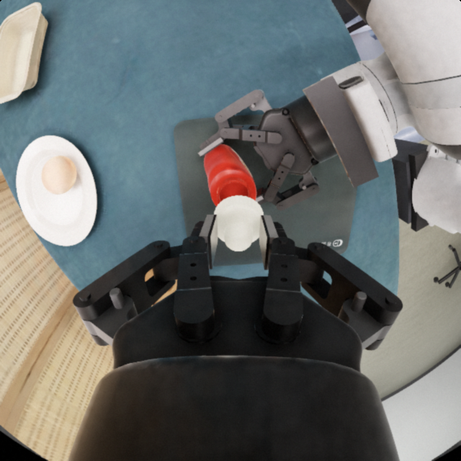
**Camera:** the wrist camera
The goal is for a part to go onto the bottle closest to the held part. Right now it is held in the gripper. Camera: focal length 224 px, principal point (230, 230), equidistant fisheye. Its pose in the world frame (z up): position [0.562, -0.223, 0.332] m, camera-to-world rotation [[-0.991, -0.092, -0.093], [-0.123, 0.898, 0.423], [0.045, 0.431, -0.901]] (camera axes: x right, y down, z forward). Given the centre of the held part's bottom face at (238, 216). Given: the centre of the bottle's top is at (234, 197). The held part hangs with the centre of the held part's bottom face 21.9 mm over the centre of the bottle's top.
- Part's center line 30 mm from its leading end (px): (238, 242)
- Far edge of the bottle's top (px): (237, 213)
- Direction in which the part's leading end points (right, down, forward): [0.04, -0.63, 0.78]
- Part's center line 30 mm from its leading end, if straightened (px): (242, 233)
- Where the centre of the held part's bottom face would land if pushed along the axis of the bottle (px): (236, 207)
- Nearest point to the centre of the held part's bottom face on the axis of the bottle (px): (236, 205)
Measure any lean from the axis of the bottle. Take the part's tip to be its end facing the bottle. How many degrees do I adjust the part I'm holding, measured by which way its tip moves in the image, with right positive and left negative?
-7°
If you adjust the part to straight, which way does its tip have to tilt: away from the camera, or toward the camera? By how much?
Away from the camera, 12 degrees
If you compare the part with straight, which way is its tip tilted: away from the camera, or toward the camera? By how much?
Toward the camera, 12 degrees
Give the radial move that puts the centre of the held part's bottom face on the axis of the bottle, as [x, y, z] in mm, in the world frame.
[3.1, -8.9, 0.0]
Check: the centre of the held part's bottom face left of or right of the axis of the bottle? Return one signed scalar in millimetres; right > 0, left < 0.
0.1
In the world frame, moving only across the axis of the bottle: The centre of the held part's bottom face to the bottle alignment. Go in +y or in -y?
-y
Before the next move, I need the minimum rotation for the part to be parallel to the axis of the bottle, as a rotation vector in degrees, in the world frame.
[14, -3, 0]
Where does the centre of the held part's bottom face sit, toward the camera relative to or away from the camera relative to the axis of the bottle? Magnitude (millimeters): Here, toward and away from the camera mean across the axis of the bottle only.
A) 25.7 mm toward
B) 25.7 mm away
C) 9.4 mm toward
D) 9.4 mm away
D
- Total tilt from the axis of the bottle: 14°
